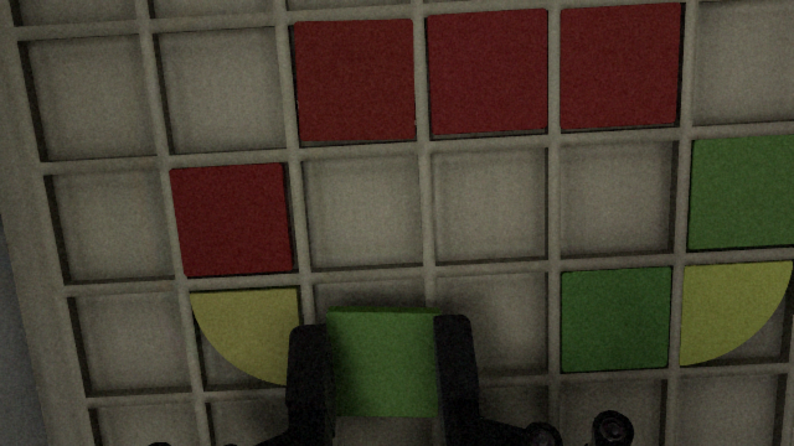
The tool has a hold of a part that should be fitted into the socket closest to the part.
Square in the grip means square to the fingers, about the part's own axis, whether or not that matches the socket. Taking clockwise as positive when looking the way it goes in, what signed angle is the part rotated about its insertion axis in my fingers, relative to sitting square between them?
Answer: 5.5°
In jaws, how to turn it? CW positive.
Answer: -5.5°
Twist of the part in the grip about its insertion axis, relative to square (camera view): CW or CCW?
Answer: CW
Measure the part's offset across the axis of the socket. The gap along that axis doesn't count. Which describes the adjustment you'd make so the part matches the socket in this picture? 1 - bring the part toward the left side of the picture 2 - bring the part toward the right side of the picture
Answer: 1
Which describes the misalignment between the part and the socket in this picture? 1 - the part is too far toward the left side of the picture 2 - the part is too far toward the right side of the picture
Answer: 2
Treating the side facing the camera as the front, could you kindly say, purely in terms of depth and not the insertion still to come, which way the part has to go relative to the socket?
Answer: Toward the front
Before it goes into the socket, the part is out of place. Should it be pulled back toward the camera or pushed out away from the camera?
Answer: Pulled back
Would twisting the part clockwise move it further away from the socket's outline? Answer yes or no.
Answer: Yes
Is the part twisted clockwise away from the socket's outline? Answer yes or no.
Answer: Yes
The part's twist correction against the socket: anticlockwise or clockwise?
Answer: The twist correction is anticlockwise.
